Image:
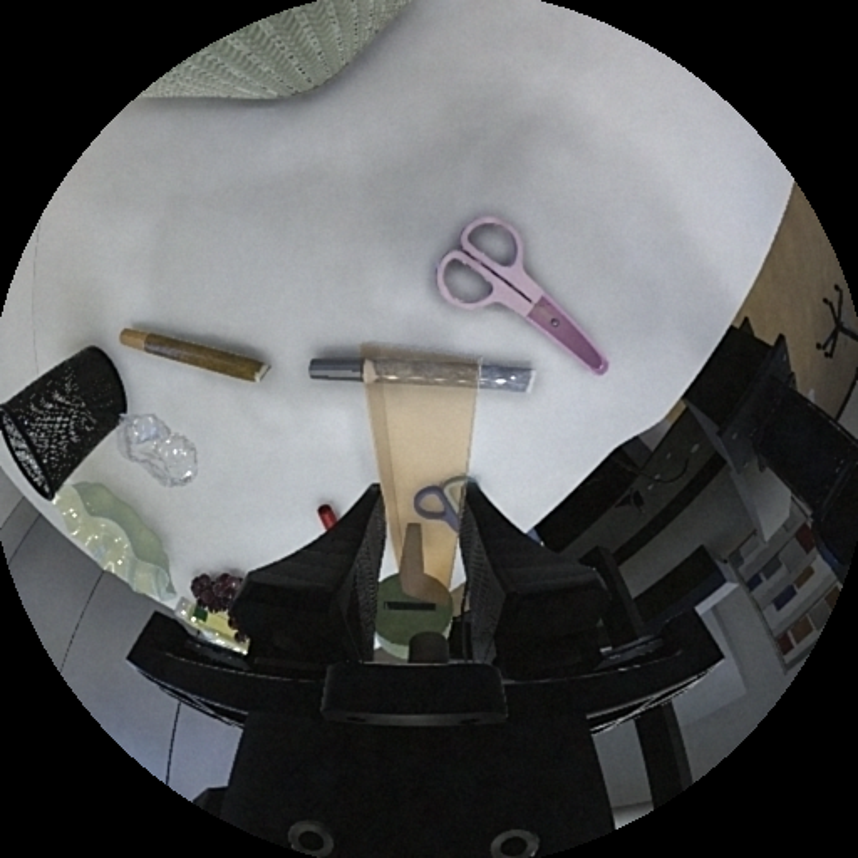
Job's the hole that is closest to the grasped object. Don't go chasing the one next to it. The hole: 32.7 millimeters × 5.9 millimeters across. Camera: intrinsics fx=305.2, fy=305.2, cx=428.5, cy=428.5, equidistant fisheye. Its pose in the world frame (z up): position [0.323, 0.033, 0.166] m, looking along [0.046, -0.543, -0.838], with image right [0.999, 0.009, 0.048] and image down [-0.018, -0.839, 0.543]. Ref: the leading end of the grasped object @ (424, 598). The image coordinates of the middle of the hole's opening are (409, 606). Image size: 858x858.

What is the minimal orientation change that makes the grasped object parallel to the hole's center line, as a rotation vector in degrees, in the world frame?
[-7, 0, -1]
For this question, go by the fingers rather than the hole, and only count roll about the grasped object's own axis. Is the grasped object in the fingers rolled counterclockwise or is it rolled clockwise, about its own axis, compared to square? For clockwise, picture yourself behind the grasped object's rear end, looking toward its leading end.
clockwise
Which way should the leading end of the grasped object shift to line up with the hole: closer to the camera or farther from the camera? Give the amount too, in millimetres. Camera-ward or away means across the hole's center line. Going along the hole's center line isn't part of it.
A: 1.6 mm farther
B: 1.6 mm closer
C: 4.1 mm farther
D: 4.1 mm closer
C
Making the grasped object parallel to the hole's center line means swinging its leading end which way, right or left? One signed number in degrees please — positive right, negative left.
-1
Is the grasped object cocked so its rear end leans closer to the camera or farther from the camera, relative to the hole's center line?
closer
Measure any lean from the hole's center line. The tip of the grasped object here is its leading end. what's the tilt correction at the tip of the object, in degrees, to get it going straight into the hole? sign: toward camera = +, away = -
+7°
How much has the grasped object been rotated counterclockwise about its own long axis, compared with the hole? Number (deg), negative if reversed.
-18
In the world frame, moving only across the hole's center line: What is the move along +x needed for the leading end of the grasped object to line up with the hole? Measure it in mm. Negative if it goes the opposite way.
-10.0
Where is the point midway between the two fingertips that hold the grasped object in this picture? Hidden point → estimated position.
(422, 502)
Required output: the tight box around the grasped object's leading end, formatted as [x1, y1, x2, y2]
[402, 590, 447, 606]
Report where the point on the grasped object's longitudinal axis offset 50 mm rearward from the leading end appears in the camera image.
(423, 568)
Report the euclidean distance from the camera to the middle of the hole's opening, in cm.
21.9 cm
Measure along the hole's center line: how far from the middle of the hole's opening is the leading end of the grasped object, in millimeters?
Hard to tell at this size: roughly 12 to 35 mm. A closer look would help.
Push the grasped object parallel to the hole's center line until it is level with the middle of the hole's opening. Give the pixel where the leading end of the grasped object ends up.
(424, 610)
